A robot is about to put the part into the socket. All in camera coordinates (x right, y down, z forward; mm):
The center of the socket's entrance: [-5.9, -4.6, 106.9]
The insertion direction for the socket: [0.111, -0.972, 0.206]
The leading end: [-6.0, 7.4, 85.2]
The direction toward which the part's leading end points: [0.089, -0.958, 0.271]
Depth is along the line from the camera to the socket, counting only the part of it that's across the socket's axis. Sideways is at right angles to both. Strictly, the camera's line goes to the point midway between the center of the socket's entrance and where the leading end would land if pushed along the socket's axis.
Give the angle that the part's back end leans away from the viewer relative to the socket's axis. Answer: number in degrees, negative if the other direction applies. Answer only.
-3.9
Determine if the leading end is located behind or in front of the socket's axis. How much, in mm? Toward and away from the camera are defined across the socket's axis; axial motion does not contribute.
18.8 mm in front
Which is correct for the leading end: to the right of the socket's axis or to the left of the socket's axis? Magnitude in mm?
0.1 mm right
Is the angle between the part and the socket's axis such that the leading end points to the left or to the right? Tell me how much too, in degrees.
0.9° left
